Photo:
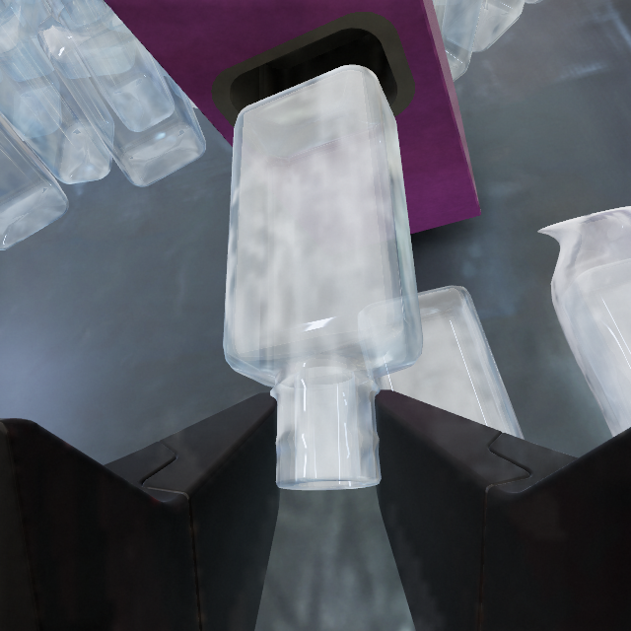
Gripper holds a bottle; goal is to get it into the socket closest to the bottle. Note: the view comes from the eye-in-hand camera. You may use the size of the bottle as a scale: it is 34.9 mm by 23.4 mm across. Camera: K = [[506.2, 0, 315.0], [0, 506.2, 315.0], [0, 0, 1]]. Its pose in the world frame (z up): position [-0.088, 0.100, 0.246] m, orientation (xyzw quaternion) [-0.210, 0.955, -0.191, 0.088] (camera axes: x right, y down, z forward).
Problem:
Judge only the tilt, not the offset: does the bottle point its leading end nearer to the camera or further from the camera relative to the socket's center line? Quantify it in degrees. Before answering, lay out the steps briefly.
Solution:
If it were straight, the bottle would be seen about 45° from end-on
It's seen about 44° from end-on
Its back end leans 45 - 44 = 1° nearer to the camera, so its leading end points further from the camera
Answer: further, 1°
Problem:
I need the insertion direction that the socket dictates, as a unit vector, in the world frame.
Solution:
[0.47, -0.88, 0.00]
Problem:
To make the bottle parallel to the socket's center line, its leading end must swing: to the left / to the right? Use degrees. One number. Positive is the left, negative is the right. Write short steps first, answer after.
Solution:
Leading end at (314, 118)
50 mm back along its center line: (321, 314)
If it were straight, that would be at (325, 314)
The difference has a component of 3.1 px to the left
At about 5.22 px/mm, that's 3.1 / 5.22 = 0.6 mm
Its back end leans asin(0.6 / 50) = 1° that way, so its leading end points to the right
Answer: +1
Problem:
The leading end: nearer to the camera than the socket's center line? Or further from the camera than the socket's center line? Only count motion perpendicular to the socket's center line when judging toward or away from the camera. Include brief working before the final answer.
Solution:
Leading end at (314, 118), socket at (313, 95)
Gap along the axis ≈ 3.8 mm
Pushed straight in, it lands at (314, 105)
Its miss has a component of 10.4 px further from the camera
Scale that way ≈ 3.42 px/mm
Offset = 10.4 / 3.42 = 3.0 mm
Answer: further
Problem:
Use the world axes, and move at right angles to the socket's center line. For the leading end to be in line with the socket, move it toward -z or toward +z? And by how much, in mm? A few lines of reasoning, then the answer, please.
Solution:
Move to the right ≈ 0.0 mm, along [-0.88, -0.47, -0.05]
Move further from the camera ≈ -3.0 mm, along [0.04, 0.02, -1.00]
z: 0.0 × -0.05 + -3.0 × -1.0 = 3.0 mm
Answer: +z, 3.0 mm
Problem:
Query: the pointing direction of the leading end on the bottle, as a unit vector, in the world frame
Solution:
[0.46, -0.89, -0.01]
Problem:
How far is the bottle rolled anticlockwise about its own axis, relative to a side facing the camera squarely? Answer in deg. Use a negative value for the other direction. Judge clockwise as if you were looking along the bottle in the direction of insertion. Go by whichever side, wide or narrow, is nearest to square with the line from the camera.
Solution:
+24
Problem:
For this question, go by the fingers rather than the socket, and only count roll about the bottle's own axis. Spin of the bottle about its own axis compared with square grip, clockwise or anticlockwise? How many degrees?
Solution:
anticlockwise, 25°
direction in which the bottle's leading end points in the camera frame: [-0.03, -0.91, 0.41]
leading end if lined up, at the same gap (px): (314, 107)
